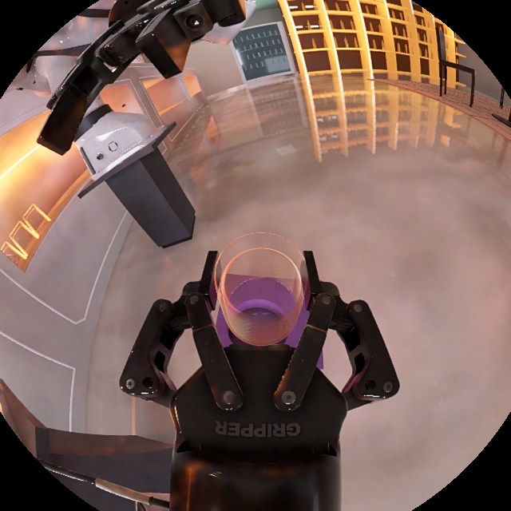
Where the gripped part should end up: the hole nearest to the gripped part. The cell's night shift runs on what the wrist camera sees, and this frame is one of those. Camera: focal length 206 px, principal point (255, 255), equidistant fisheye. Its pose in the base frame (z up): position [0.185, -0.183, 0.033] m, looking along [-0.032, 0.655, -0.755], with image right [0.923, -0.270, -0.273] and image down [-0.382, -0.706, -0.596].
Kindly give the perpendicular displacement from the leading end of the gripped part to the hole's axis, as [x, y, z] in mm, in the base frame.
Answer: [0.0, 3.8, 0.0]

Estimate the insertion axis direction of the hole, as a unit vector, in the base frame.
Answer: [-0.31, 0.00, -0.95]

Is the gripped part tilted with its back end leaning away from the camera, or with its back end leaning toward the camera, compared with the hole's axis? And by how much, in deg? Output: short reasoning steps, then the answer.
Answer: Leading end at (261, 309)
50 mm back along its center line: (261, 292)
If it were straight, that would be at (264, 281)
The difference has a component of 11.1 px toward the camera
At about 0.98 px/mm, that's 11.1 / 0.98 = 11.3 mm
Its back end leans asin(11.3 / 50) = 13° that way, so its leading end points away from the camera
Answer: Toward, 13°

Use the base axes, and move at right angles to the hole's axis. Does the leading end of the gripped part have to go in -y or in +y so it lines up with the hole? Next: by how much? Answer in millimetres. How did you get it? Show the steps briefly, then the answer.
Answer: Move right ≈ -1.4 mm, along [0.88, -0.37, -0.29]
Move away from the camera ≈ 3.5 mm, along [0.35, 0.93, -0.12]
y: -1.4 × -0.37 + 3.5 × 0.93 = 3.8 mm
Answer: +y, 3.8 mm

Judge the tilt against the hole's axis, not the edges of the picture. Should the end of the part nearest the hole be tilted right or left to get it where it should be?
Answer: left

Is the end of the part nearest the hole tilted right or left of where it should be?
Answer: right

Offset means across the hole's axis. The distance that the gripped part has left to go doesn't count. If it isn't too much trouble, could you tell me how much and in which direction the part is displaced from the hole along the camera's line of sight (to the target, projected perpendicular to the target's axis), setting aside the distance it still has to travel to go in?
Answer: 3.5 mm toward the camera

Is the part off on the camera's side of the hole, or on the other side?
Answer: the camera's side
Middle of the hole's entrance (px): (258, 325)
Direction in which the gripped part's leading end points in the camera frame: [0.03, 0.51, 0.86]
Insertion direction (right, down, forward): [-0.03, 0.69, 0.73]

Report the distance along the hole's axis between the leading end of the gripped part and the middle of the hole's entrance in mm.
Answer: Can't tell exactly at this size: about 47 to 75 mm. A closer look would settle it.
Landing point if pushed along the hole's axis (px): (259, 328)
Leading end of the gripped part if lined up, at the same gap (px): (260, 306)
